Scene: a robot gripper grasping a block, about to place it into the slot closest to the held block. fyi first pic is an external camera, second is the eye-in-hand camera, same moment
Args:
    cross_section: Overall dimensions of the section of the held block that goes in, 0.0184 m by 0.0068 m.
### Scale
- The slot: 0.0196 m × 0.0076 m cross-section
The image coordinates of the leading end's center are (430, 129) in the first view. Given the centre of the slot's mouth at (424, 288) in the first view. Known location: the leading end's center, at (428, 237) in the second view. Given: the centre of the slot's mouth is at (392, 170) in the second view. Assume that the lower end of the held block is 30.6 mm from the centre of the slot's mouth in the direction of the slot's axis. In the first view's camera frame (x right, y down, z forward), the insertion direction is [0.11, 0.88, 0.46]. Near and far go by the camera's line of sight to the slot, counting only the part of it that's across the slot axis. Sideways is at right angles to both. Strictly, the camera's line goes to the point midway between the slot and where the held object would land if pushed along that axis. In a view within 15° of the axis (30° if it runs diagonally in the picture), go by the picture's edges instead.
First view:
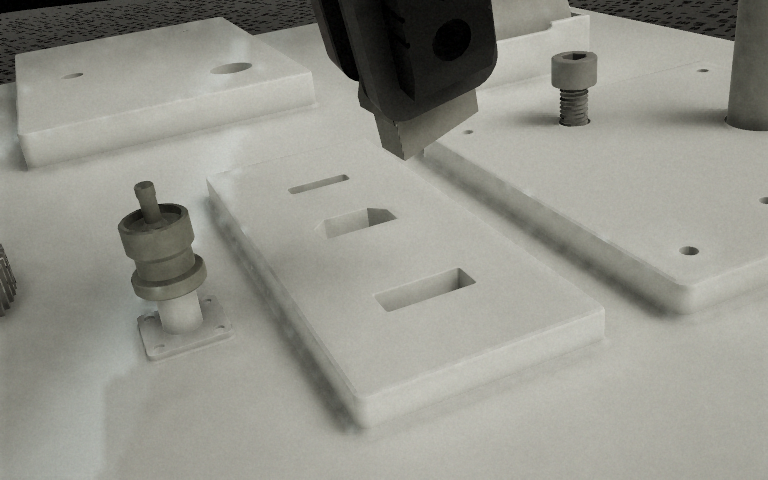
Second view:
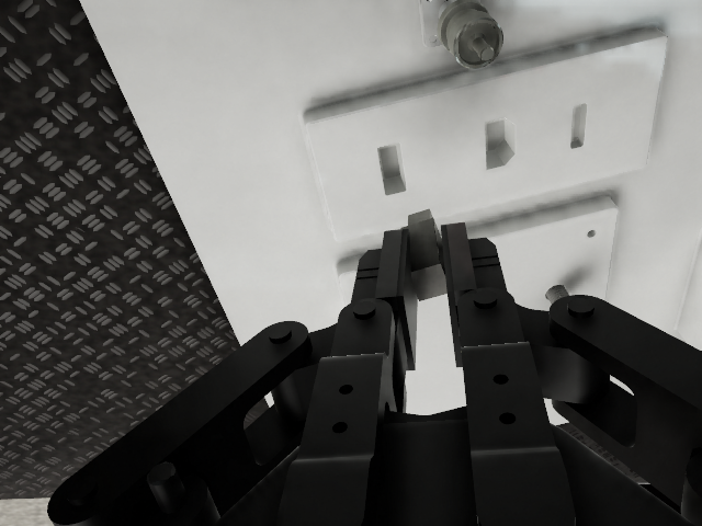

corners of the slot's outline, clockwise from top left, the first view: (371, 294), (458, 266), (476, 282), (387, 311)
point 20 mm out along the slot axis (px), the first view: (415, 196)
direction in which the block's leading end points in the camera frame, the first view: [0.20, 0.70, 0.68]
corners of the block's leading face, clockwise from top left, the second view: (407, 215), (429, 208), (448, 258), (428, 264)
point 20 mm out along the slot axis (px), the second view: (405, 204)
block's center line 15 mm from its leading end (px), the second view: (429, 262)
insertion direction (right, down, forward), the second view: [-0.16, -0.65, 0.75]
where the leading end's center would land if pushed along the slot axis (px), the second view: (406, 182)
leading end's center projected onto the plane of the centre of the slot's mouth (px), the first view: (442, 271)
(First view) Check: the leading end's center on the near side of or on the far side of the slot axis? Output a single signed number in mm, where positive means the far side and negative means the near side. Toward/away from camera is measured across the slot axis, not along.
6.3
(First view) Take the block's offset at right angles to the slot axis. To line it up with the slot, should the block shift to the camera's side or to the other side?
the camera's side
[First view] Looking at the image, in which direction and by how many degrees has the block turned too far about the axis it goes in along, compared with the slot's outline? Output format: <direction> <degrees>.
counterclockwise 12
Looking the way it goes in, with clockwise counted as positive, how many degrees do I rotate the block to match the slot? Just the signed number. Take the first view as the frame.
+12
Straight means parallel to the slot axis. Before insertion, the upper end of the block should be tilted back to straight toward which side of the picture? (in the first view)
Right
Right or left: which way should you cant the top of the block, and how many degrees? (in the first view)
Right, 6 degrees
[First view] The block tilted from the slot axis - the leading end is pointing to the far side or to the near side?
far side
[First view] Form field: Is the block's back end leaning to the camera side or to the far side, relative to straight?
The back end leans 17° to the camera side.
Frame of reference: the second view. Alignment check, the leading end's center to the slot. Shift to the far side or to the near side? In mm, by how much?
6.8 mm to the near side
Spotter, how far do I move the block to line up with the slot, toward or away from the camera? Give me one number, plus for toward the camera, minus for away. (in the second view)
+6.8 mm
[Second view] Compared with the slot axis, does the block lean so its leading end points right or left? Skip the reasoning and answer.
right
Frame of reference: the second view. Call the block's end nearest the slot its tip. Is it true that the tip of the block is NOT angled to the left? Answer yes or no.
yes
